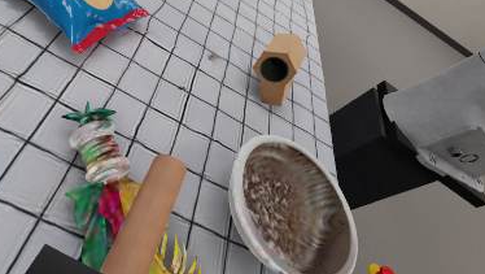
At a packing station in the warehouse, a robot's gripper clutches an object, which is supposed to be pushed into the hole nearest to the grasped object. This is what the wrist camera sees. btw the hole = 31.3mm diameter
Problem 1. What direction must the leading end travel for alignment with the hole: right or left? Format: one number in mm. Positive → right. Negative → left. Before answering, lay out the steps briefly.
Leading end at (170, 165), hole at (274, 69)
Gap along the axis ≈ 213.5 mm
Pushed straight in, it lands at (256, 51)
Its miss has a component of 21.4 px left
Scale that way ≈ 0.83 px/mm
Offset = 21.4 / 0.83 = 25.8 mm
Answer: 25.8

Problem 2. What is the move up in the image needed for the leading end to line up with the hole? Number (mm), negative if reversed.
-17.9

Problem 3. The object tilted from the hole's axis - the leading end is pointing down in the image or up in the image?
Up
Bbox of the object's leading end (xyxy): [153, 153, 187, 176]
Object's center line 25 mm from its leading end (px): (157, 193)
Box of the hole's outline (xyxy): [261, 58, 287, 81]
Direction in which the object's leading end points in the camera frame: [0.34, -0.69, 0.63]
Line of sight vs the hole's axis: 29°
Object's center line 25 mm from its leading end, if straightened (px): (152, 188)
